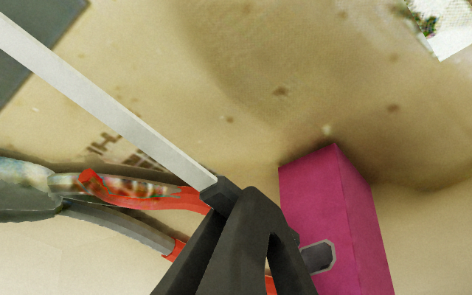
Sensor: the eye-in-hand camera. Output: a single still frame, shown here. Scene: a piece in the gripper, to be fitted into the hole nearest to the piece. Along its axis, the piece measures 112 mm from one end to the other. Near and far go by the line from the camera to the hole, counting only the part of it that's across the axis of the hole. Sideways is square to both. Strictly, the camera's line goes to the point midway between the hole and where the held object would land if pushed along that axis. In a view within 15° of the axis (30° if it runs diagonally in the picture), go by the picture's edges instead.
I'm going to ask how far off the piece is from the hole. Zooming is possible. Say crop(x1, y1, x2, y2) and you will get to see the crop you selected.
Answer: crop(260, 195, 360, 295)
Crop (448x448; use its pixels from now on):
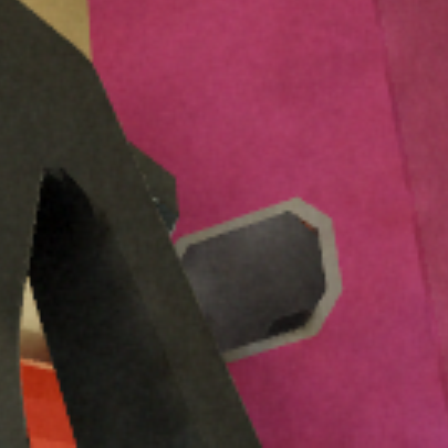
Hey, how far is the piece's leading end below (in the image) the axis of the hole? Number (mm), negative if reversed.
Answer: 2.1
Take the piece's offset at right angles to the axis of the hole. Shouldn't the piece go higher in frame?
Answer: Yes
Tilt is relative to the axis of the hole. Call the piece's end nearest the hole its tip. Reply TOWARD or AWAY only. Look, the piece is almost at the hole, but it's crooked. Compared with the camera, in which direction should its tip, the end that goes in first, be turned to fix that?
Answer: AWAY
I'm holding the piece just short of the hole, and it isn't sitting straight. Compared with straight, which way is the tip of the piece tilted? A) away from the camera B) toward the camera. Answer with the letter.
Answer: B
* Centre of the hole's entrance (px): [245, 284]
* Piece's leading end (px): [135, 229]
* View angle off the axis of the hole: 38.5 deg
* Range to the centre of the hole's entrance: 16.7 cm
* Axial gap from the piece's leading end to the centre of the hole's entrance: 13.3 mm
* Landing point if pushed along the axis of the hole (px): [228, 308]
